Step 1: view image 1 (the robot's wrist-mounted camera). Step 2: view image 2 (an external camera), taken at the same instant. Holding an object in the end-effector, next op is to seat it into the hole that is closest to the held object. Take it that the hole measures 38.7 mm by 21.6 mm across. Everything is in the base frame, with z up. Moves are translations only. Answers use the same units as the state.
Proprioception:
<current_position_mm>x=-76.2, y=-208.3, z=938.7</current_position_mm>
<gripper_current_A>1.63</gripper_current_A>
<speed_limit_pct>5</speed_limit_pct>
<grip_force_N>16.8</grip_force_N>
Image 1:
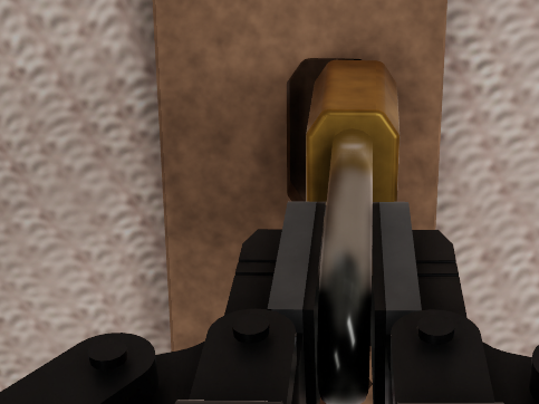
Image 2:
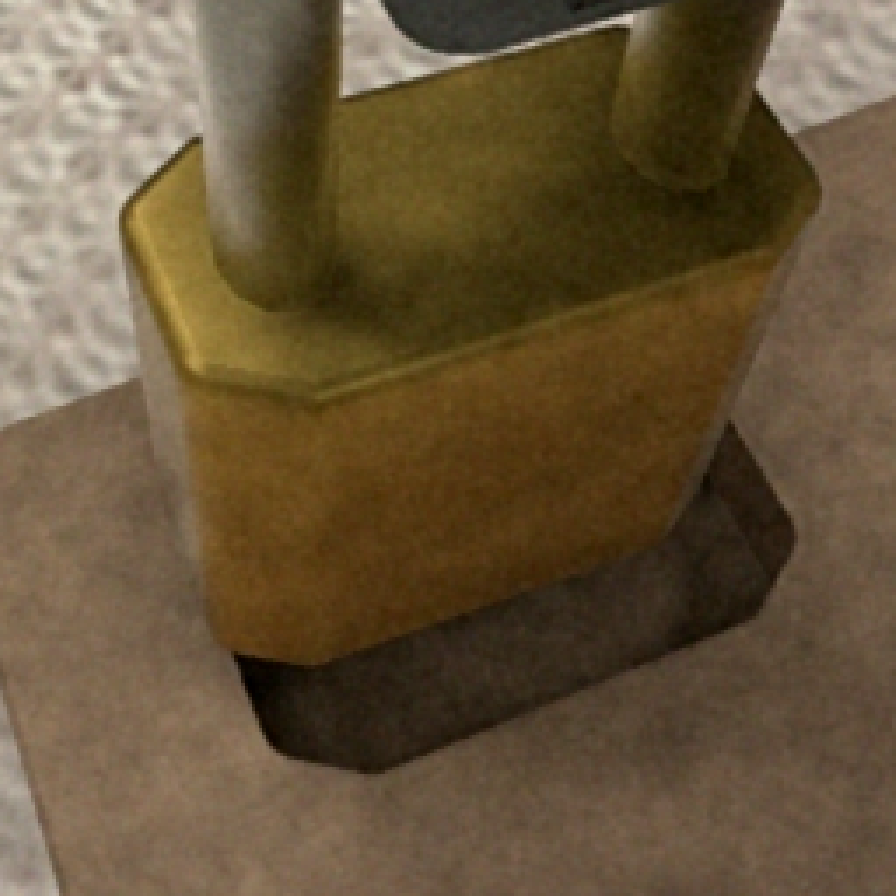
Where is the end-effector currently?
x=-76.2, y=-208.3, z=938.7

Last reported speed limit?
5%
